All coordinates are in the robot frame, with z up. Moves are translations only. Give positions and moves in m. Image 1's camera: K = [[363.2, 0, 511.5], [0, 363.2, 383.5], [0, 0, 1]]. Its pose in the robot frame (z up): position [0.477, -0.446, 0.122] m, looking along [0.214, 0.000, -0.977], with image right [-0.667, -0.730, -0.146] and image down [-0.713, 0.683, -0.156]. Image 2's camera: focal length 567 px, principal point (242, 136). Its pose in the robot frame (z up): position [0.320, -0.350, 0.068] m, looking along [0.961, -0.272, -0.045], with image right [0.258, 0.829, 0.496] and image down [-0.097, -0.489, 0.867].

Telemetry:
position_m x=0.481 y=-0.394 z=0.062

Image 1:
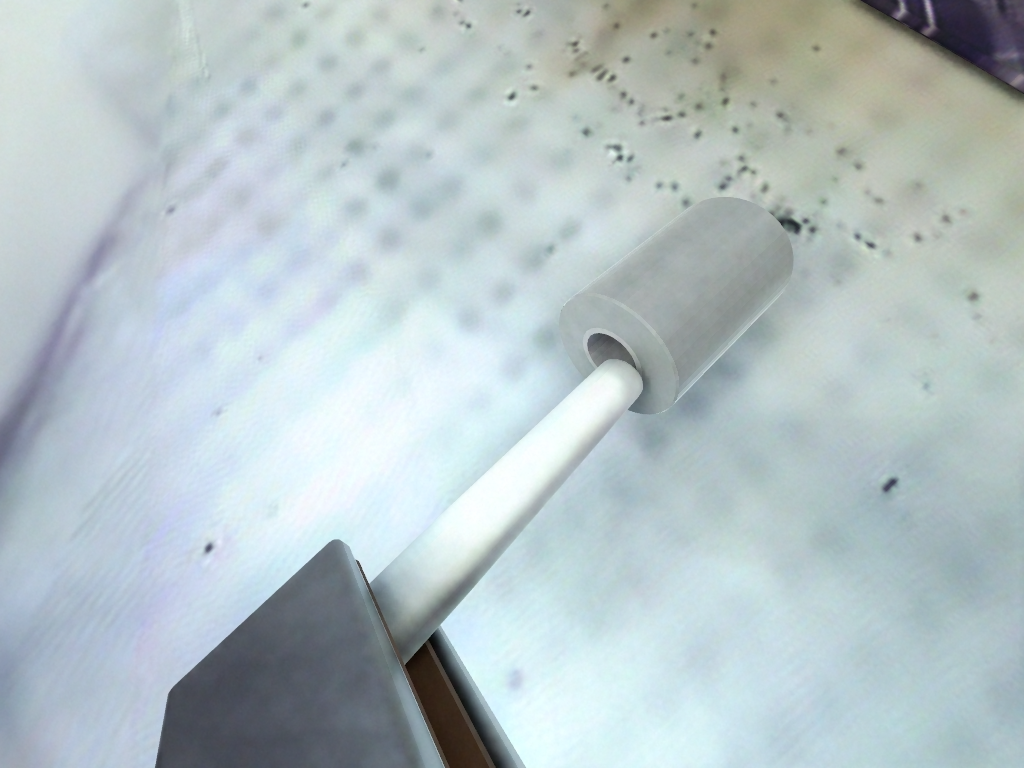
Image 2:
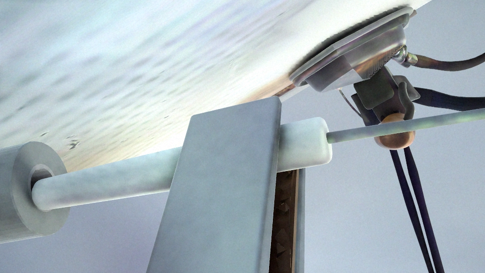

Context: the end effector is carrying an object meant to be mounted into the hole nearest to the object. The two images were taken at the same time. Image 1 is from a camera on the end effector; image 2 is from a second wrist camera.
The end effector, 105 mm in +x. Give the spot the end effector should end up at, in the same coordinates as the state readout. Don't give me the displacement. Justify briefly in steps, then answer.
Now at x=0.481 y=-0.394 z=0.062
Move by x=0.105 y=0.000 z=0.000
x: 0.481 + 0.105 = 0.586
y: -0.394 + 0.000 = -0.394
z: 0.062 + 0.000 = 0.062
Answer: x=0.586 y=-0.394 z=0.062

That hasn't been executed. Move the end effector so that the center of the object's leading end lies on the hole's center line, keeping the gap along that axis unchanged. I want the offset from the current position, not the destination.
x=0.005 y=0.001 z=-0.002
